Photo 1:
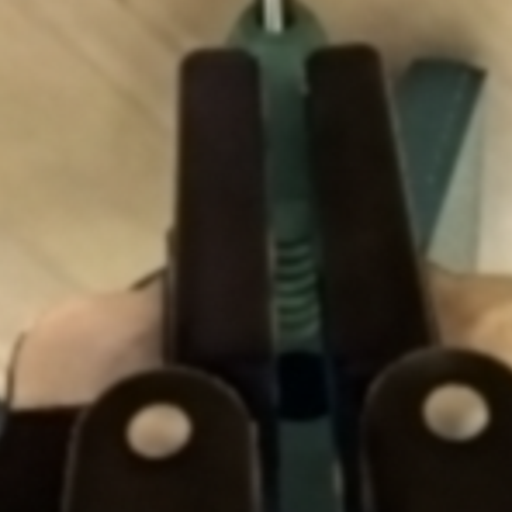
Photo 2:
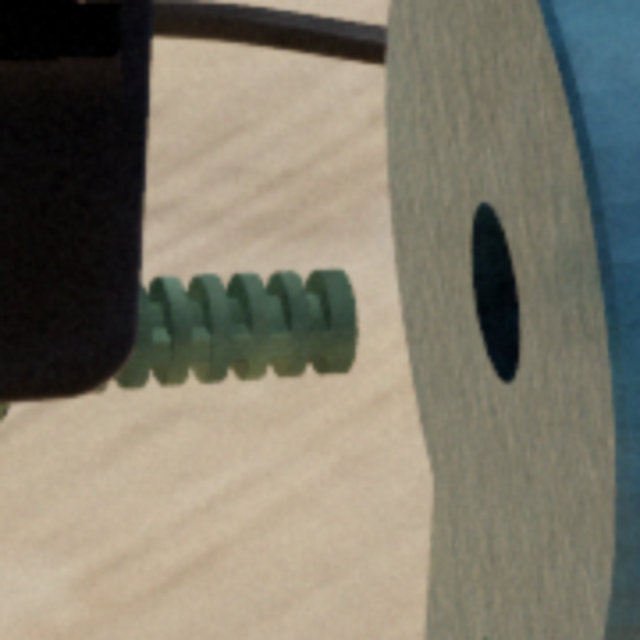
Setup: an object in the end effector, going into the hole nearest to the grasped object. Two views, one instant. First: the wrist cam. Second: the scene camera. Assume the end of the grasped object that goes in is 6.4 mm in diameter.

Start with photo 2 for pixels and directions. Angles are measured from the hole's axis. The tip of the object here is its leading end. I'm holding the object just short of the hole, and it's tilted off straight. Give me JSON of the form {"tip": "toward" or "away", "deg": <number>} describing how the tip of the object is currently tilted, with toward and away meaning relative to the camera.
{"tip": "away", "deg": 3}

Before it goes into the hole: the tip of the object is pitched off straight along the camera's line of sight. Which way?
Away from the lens

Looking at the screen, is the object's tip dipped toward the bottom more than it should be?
Yes

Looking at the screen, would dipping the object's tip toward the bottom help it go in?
No
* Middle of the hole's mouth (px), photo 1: (298, 385)
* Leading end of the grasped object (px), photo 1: (290, 319)
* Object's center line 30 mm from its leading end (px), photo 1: (279, 78)
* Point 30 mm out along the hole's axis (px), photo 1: (290, 140)
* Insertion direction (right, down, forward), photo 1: [0.04, 0.81, 0.59]
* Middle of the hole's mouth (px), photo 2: (495, 292)
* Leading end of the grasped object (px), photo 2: (344, 320)
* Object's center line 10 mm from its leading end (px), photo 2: (164, 331)
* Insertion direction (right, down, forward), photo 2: [0.95, -0.13, 0.28]
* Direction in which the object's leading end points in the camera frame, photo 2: [0.94, -0.06, 0.33]
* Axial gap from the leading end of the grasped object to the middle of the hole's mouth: 9 mm
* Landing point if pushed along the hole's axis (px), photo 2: (498, 300)
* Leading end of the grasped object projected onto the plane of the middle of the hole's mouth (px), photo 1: (292, 384)
